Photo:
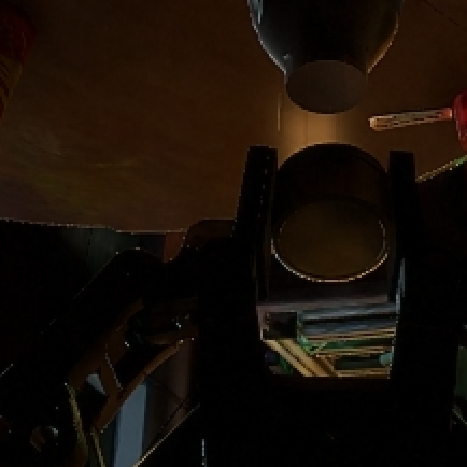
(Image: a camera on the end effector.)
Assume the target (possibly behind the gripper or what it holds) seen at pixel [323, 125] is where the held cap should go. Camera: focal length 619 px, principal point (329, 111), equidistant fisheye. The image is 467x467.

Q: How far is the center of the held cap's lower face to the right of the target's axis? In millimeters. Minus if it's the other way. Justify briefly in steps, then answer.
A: Leading end at (331, 191), target at (323, 125)
Gap along the axis ≈ 17.5 mm
Pushed straight on, it lands at (330, 141)
Its miss has a component of 6.6 px right
Scale that way ≈ 3.42 px/mm
Offset = 6.6 / 3.42 = 1.9 mm
=> 1.9
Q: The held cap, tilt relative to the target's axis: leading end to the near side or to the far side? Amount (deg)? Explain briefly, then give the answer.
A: If it were straight, the held cap would be seen about 58° from end-on
It's seen about 40° from end-on
Its tail end leans 58 - 40 = 18° to the near side, so its leading end points to the far side
=> 18° to the far side
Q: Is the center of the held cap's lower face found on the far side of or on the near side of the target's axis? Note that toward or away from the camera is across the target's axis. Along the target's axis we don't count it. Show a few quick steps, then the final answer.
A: Leading end at (331, 191), target at (323, 125)
Gap along the axis ≈ 17.5 mm
Pushed straight on, it lands at (330, 141)
Its miss has a component of 15.4 px to the far side
Scale that way ≈ 2.05 px/mm
Offset = 15.4 / 2.05 = 7.5 mm
=> Far side
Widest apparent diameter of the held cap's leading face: 116 px
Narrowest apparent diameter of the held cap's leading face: 91 px
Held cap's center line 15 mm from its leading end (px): (331, 227)
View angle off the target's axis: 52°
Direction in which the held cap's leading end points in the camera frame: [-0.01, -0.54, 0.84]
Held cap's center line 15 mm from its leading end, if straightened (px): (331, 238)
